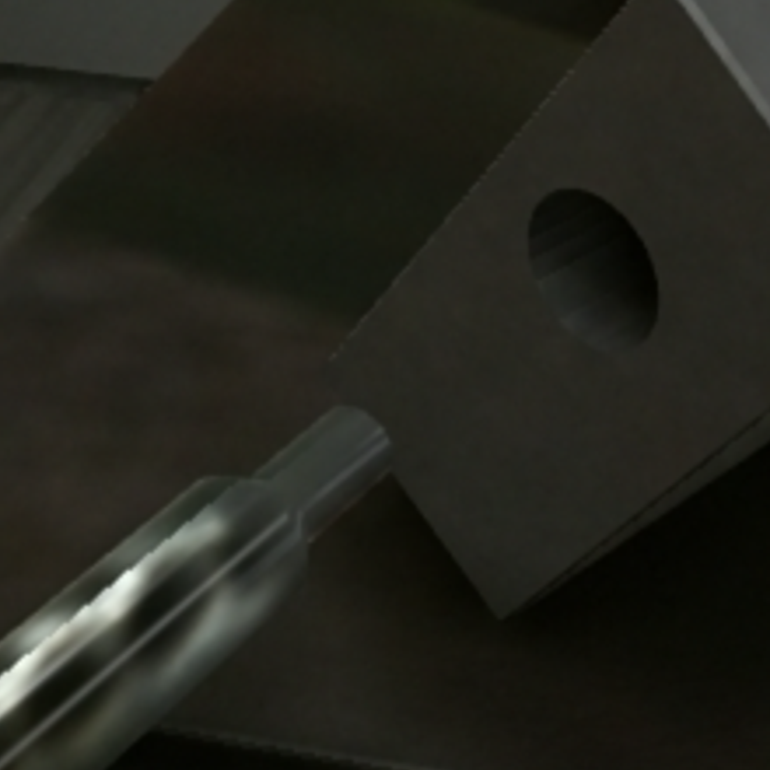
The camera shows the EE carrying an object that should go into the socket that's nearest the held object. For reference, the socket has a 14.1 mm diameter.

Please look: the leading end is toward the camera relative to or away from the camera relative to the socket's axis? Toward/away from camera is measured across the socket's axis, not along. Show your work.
Leading end at (358, 442), socket at (591, 271)
Gap along the axis ≈ 28.4 mm
Pushed straight in, it lands at (618, 294)
Its miss has a component of 11.7 px toward the camera
Scale that way ≈ 8.08 px/mm
Offset = 11.7 / 8.08 = 1.4 mm
So: toward
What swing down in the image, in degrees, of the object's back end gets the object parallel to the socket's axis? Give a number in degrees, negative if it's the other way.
-8
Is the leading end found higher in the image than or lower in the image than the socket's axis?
lower
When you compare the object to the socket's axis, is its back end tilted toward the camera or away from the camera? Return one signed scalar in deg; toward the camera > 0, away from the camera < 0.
8
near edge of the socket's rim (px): (643, 242)
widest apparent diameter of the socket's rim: 178 px
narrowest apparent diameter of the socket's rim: 114 px
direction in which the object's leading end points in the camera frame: [0.47, -0.55, 0.69]
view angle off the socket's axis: 49 degrees
